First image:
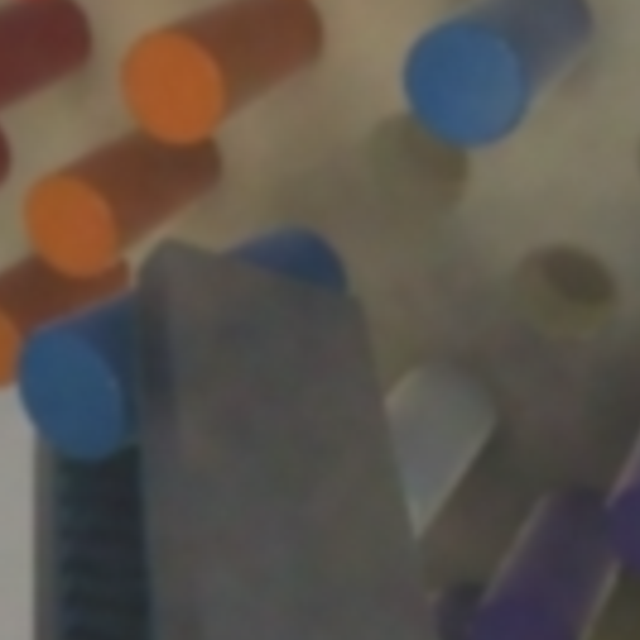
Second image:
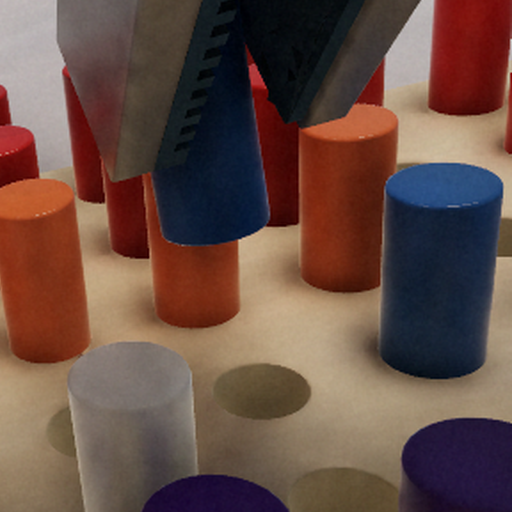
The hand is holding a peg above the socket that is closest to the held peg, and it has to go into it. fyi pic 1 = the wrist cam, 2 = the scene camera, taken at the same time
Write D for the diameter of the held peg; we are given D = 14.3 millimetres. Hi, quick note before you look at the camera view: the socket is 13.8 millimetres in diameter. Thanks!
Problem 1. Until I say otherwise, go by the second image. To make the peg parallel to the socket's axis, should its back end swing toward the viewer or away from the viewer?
Toward
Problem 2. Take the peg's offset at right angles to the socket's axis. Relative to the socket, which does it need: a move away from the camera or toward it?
away
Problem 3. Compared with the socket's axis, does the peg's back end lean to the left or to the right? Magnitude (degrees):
6° left
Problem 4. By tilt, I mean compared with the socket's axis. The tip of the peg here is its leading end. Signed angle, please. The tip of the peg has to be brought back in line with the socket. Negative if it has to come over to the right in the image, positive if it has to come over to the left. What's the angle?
6°
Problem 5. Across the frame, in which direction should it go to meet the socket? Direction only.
right
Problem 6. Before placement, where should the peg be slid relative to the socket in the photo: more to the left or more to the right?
It should be slid more to the right.
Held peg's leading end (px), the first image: [299, 281]
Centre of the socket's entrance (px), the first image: [417, 161]
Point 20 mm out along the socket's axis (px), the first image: [359, 214]
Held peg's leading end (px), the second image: [215, 227]
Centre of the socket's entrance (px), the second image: [260, 389]
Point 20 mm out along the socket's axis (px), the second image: [257, 279]
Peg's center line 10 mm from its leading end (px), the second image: [203, 159]
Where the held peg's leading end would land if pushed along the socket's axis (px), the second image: [223, 400]
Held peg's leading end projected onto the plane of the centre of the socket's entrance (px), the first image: [395, 193]
